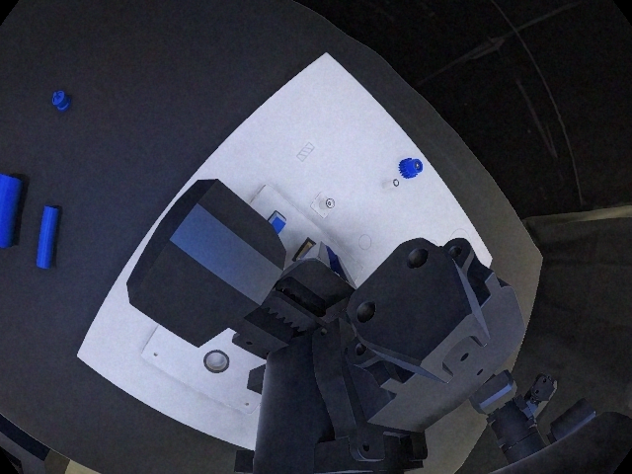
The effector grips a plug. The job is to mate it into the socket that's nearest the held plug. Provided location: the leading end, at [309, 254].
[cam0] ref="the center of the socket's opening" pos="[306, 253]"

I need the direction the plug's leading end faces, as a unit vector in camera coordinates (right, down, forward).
[-0.38, -0.17, 0.91]

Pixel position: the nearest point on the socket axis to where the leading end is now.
[311, 254]

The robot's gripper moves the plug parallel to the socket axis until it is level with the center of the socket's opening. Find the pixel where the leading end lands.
[304, 253]
